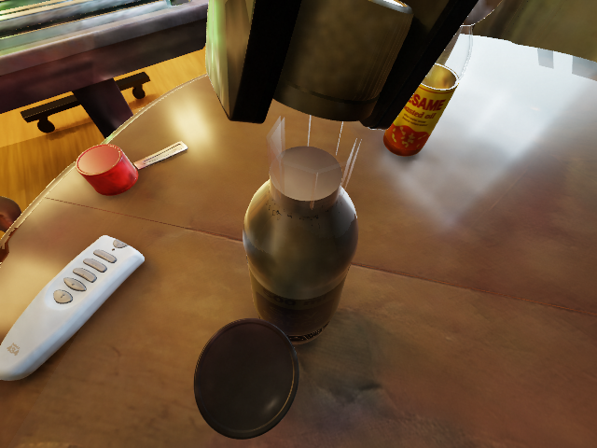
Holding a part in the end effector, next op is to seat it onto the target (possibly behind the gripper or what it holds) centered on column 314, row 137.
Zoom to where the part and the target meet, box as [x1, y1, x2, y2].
[140, 0, 420, 280]
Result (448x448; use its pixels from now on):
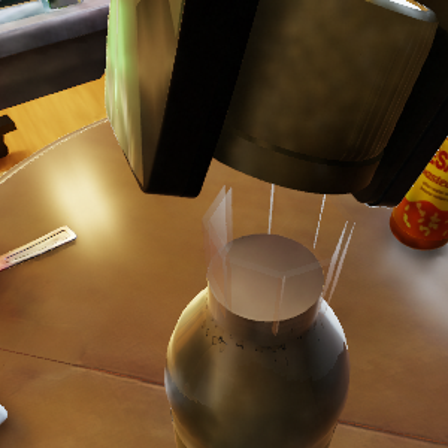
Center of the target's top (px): (278, 219)
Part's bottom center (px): (272, 136)
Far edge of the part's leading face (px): (272, 101)
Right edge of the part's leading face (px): (372, 170)
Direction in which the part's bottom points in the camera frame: [-0.28, 0.65, 0.70]
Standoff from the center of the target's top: 15 mm
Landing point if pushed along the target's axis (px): (266, 214)

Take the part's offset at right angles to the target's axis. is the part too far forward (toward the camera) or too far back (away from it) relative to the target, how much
too far back, 1 mm

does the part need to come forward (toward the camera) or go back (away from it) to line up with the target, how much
forward, 1 mm

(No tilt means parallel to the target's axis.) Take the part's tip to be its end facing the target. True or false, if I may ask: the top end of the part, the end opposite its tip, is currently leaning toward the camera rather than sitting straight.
False

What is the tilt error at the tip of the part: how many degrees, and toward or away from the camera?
12° toward the camera

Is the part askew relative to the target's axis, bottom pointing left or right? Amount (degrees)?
Left, 13°

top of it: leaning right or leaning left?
right
